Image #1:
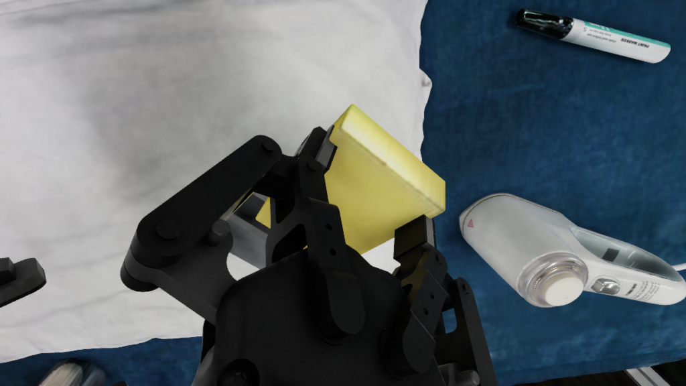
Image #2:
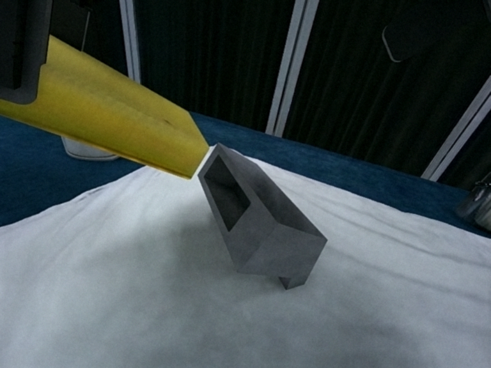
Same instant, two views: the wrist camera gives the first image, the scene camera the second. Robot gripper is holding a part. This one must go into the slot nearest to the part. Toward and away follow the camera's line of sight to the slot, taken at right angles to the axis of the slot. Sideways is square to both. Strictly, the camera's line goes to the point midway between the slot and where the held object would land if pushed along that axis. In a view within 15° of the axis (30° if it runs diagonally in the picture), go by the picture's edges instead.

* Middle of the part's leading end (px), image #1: (301, 232)
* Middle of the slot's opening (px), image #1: (272, 221)
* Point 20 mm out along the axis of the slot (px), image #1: (282, 211)
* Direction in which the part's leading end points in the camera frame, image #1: [-0.58, 0.47, 0.66]
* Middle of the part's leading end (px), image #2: (189, 141)
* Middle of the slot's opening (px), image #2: (222, 187)
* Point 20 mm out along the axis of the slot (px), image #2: (200, 178)
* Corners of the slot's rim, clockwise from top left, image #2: (218, 153), (251, 203), (228, 232), (203, 176)
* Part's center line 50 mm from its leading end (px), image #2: (108, 102)
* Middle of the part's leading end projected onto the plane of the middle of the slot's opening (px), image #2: (227, 160)
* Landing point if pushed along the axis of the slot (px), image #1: (281, 247)
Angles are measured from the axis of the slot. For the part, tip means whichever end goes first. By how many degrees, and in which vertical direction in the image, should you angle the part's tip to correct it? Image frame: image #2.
2° down
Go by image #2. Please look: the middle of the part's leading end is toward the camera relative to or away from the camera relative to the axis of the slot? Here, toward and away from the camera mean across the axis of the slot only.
Away
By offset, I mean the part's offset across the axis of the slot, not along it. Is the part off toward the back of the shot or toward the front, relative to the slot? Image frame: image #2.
Toward the back
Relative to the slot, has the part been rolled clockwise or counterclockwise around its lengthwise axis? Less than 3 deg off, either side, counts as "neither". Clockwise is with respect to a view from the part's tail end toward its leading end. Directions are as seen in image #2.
neither
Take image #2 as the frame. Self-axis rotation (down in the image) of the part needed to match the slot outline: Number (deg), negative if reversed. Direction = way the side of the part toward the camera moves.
-1
